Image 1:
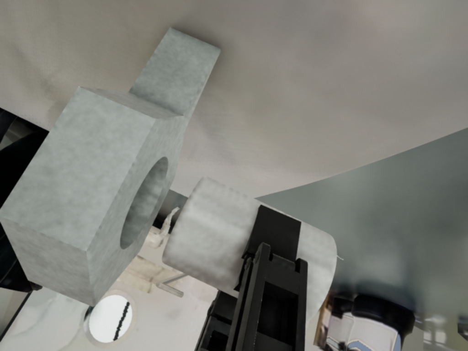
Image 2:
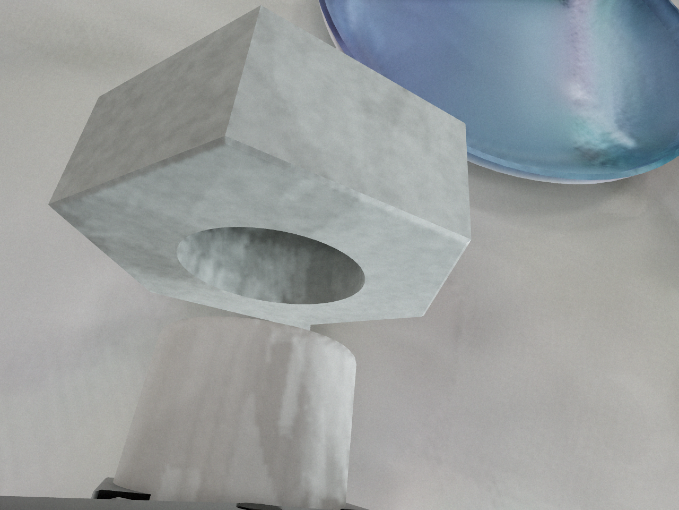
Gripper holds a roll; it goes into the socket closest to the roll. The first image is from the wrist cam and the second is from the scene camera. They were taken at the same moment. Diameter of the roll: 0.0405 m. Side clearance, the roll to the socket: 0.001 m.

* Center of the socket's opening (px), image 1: [146, 202]
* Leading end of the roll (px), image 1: [183, 217]
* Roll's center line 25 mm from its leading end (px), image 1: [235, 242]
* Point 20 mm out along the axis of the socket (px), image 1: [189, 220]
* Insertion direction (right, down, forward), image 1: [-0.92, -0.39, -0.01]
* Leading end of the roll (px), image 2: [261, 347]
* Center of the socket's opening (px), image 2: [272, 273]
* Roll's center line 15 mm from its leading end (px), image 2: [247, 423]
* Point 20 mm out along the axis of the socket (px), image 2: [257, 361]
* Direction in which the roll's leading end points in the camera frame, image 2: [0.10, -0.88, 0.47]
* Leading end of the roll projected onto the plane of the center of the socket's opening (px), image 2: [274, 273]
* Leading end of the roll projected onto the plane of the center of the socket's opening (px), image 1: [146, 201]
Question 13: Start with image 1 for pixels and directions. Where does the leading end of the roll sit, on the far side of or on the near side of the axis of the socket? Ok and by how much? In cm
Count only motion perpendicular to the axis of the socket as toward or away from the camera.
0.04 cm to the near side
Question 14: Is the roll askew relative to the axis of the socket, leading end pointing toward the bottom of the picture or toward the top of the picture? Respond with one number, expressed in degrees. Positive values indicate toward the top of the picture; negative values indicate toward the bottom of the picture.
2.6
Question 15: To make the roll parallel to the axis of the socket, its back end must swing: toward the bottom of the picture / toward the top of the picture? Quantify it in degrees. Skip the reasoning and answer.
2.6° up
